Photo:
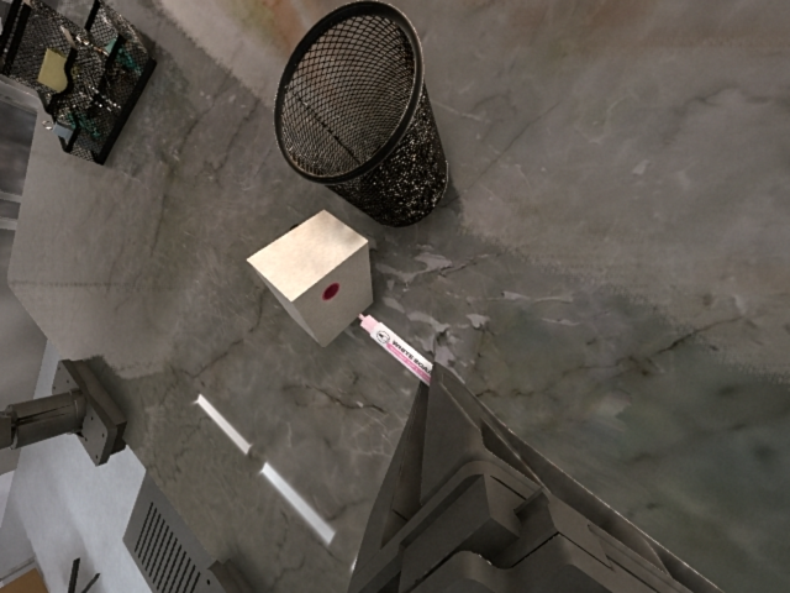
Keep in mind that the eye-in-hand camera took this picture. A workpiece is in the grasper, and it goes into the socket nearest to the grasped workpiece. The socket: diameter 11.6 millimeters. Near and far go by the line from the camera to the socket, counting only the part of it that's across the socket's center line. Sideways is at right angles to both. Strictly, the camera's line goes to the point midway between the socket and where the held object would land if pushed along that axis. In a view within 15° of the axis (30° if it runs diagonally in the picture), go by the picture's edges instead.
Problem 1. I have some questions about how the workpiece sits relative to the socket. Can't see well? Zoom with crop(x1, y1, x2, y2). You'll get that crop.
crop(270, 240, 400, 370)
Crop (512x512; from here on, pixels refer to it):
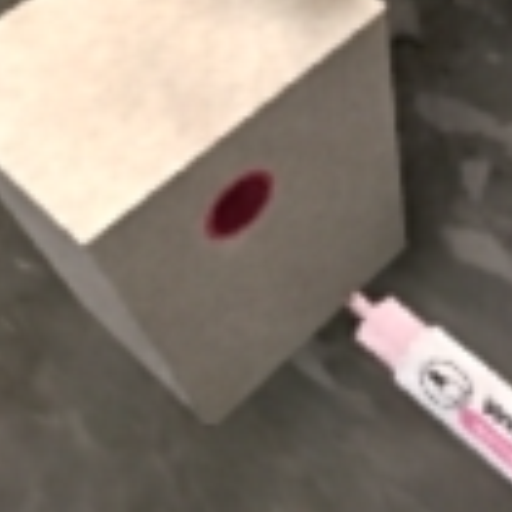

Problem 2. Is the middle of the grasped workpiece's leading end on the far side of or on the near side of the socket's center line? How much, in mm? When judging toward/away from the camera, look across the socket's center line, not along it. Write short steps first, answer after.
Leading end at (347, 294), socket at (240, 205)
Gap along the axis ≈ 25.2 mm
Pushed straight in, it lands at (237, 201)
Its miss has a component of 5.2 px to the near side
Scale that way ≈ 3.16 px/mm
Offset = 5.2 / 3.16 = 1.6 mm
Final answer: Near side, 1.6 mm

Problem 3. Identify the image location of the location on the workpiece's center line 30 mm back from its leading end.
(495, 419)

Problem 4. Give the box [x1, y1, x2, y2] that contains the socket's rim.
[211, 176, 267, 234]

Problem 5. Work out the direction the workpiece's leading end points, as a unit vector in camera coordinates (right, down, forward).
[-0.76, -0.58, 0.29]

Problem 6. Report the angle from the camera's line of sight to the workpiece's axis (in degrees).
69 degrees

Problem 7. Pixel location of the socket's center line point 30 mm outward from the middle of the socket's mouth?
(371, 317)

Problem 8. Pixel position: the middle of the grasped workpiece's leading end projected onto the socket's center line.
(349, 298)

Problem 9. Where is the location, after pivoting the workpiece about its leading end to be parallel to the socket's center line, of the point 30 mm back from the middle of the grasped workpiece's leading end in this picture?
(494, 420)
